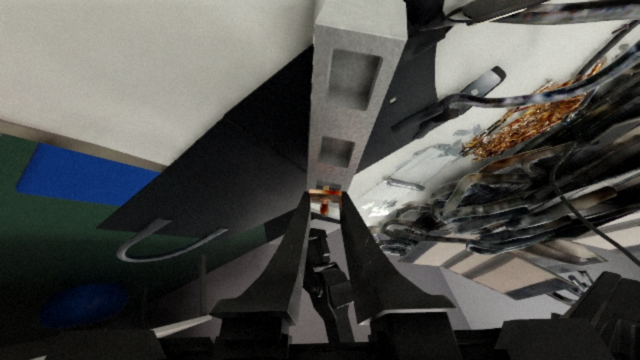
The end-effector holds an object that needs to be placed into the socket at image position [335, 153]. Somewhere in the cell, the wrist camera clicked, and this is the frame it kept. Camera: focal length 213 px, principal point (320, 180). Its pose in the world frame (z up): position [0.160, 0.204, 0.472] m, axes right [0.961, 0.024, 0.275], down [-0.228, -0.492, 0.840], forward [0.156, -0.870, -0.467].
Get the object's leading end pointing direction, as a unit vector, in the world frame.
[0.34, 0.20, -0.92]

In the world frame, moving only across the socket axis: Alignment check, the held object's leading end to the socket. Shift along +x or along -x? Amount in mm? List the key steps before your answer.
Move right ≈ 1.0 mm, along [0.89, -0.05, 0.46]
Move farther from the camera ≈ -18.0 mm, along [-0.07, -1.00, 0.03]
x: 1.0 × 0.89 + -18.0 × -0.07 = 2.2 mm
Final answer: +x, 2.2 mm

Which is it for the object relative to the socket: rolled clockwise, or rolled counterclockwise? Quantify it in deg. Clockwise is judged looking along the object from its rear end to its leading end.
Counterclockwise, 6°

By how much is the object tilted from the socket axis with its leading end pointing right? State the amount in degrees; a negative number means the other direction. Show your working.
Leading end at (326, 186)
10 mm back along its center line: (325, 201)
If it were straight, that would be at (323, 199)
The difference has a component of 2.1 px right
At about 1.56 px/mm, that's 2.1 / 1.56 = 1.3 mm
Its rear end leans asin(1.3 / 10) = 7° that way, so its leading end points left
Final answer: -7

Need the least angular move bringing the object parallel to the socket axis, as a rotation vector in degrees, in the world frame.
[-14, -7, -7]

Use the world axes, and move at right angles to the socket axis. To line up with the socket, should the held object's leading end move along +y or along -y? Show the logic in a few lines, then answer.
Move right ≈ 1.0 mm, along [0.89, -0.05, 0.46]
Move farther from the camera ≈ -18.0 mm, along [-0.07, -1.00, 0.03]
y: 1.0 × -0.05 + -18.0 × -1.0 = 18.0 mm
Final answer: +y

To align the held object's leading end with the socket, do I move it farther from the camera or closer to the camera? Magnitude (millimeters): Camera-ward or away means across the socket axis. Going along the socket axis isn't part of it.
Closer, 18.0 mm

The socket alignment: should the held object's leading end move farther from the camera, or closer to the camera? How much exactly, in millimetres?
Closer, 18.0 mm

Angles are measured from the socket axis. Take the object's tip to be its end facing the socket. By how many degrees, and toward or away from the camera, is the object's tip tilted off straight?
15 degrees, toward the camera.

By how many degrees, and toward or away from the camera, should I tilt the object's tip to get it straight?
15 degrees, away from the camera.

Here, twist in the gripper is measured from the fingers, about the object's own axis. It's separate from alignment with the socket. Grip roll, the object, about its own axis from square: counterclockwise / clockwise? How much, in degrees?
Counterclockwise, 5°
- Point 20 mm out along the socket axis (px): (329, 179)
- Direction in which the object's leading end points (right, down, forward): [0.08, -0.95, 0.30]

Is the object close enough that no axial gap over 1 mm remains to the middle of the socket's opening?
No
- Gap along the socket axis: 14.7 mm
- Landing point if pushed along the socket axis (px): (330, 169)
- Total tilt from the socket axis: 17°
